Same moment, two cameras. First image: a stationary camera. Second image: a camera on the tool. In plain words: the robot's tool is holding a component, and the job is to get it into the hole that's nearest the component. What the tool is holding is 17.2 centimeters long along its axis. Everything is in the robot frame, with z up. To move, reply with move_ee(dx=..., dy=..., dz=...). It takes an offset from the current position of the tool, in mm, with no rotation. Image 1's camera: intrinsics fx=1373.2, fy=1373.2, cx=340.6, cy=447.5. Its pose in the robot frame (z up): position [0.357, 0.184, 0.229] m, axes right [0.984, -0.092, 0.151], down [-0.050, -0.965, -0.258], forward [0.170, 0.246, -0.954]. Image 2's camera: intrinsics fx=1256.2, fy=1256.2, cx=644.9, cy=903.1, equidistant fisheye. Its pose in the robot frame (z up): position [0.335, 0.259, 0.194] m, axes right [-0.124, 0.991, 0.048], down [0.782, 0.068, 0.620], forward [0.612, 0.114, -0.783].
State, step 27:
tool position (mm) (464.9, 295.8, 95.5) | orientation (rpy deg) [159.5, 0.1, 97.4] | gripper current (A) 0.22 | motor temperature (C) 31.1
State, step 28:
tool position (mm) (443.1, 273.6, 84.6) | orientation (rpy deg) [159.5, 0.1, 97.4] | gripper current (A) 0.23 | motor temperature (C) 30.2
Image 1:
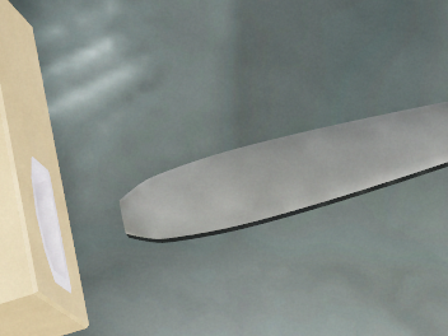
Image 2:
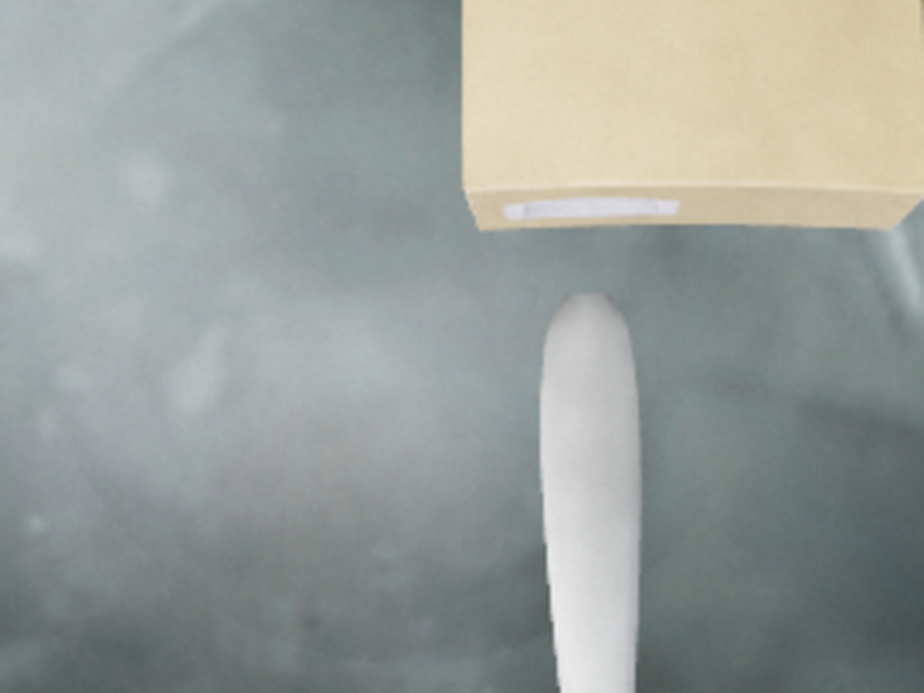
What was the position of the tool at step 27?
(464.9, 295.8, 95.5)
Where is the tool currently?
(443.1, 273.6, 84.6)
